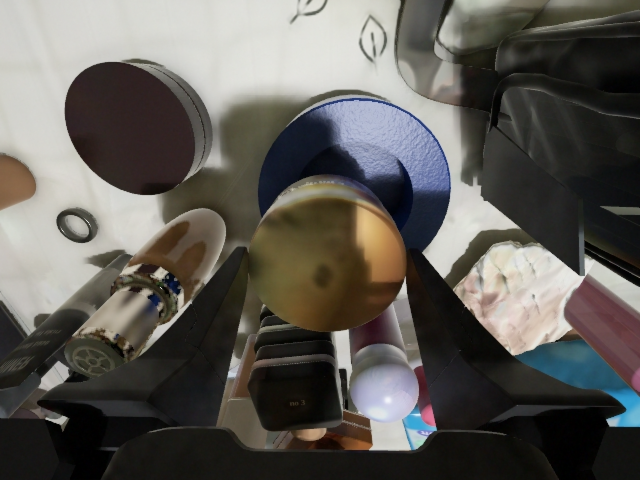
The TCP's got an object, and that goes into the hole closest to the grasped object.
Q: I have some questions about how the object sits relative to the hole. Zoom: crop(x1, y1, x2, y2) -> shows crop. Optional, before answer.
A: crop(200, 110, 490, 400)
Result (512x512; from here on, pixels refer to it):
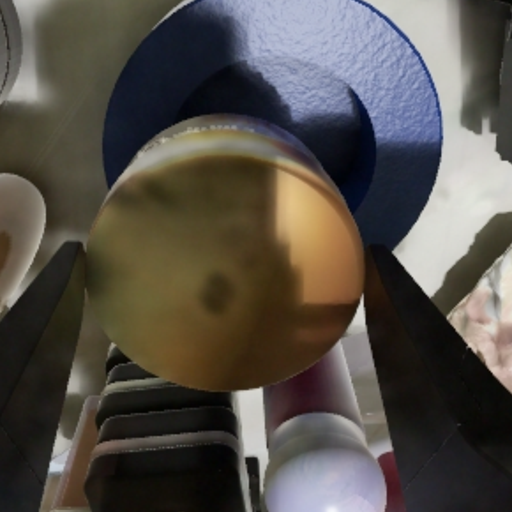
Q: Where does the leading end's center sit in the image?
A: x=224, y=220
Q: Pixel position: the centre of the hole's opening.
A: x=270, y=163
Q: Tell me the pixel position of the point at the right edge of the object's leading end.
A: x=334, y=212
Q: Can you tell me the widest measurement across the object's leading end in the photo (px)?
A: 219 px
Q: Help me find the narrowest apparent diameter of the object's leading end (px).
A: 199 px
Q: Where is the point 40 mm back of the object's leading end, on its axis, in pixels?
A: x=223, y=287
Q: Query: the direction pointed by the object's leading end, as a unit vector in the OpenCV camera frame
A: [0.02, -0.43, 0.90]
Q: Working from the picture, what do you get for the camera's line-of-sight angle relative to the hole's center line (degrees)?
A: 21°
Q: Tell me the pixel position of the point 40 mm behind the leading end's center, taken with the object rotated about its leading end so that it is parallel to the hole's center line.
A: x=222, y=291
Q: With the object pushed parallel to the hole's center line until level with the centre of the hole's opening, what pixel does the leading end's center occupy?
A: x=225, y=189
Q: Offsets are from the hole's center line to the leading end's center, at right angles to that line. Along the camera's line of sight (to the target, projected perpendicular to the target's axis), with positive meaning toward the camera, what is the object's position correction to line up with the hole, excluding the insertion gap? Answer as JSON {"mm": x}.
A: {"mm": 8}
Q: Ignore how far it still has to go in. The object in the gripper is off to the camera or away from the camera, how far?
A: Away from the camera, 8 mm.
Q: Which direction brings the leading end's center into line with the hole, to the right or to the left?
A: Right
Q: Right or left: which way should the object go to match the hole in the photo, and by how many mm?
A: Right, 16 mm
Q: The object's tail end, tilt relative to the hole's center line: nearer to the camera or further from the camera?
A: Nearer
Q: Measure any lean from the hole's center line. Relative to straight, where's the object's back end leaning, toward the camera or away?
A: It's leaning toward the camera.
